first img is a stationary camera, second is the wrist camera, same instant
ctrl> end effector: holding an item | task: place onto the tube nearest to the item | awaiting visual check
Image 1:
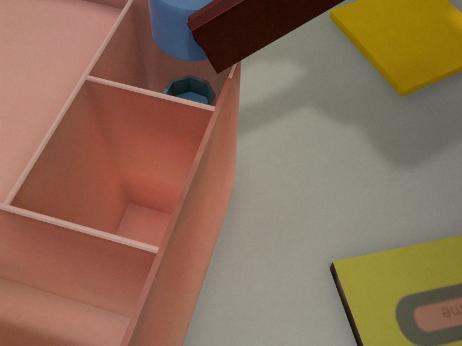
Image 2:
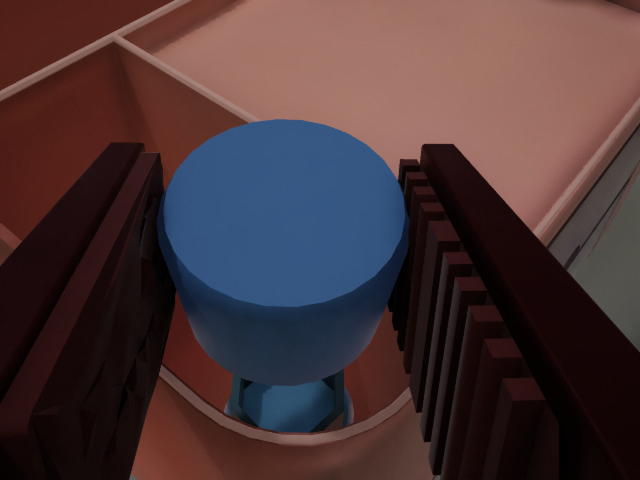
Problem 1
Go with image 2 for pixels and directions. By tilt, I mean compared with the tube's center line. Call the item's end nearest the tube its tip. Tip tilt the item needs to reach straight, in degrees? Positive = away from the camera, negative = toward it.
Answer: -4°
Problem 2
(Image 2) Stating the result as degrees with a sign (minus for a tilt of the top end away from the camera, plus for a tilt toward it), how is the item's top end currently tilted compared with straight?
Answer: +4°
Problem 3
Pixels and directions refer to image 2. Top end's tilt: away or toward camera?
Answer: toward
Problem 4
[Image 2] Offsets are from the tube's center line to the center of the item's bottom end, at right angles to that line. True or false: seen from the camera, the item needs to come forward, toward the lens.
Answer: False
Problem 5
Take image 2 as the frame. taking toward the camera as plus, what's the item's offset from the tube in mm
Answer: +1.8 mm
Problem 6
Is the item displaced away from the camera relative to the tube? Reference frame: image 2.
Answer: No
